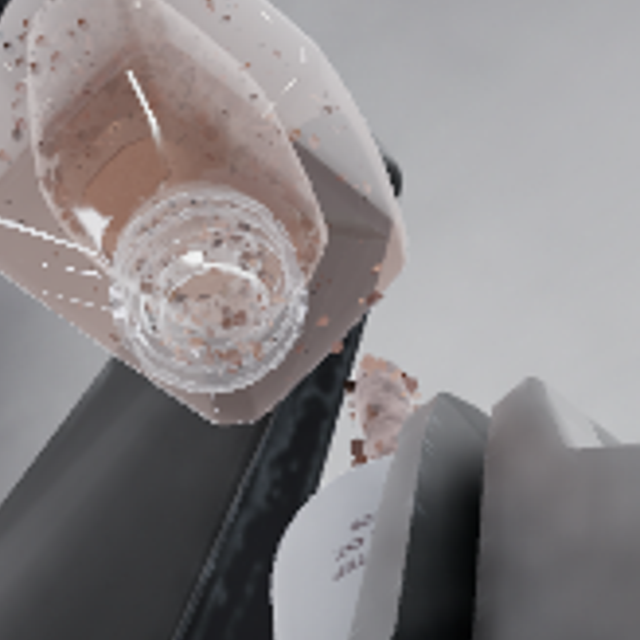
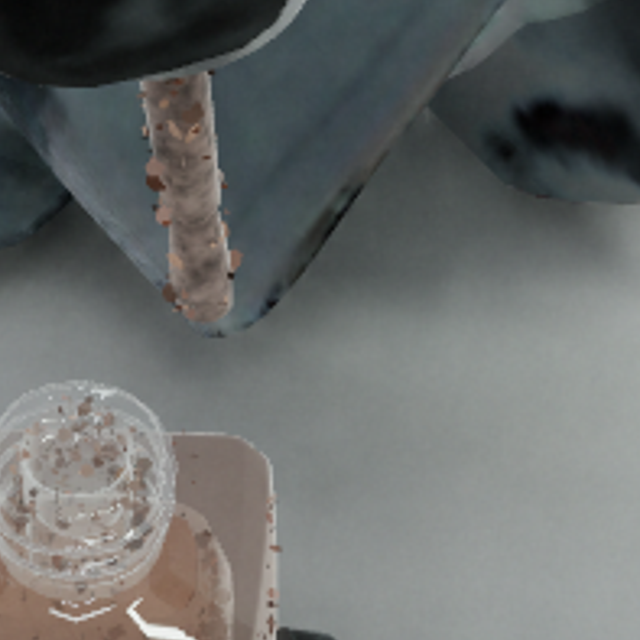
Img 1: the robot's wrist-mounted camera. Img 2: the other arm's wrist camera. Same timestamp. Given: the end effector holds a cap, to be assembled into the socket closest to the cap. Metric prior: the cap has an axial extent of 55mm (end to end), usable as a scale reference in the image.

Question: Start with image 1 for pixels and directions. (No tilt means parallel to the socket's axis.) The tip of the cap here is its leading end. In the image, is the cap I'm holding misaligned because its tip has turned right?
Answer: Yes

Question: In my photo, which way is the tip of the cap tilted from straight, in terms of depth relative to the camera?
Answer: Away from the camera

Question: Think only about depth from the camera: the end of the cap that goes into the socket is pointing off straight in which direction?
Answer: Away from the camera

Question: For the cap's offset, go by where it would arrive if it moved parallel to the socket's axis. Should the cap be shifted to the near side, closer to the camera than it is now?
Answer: Yes

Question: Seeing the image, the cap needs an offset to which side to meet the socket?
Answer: The left

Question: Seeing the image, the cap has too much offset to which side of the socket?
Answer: The right

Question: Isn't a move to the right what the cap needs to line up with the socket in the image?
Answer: No
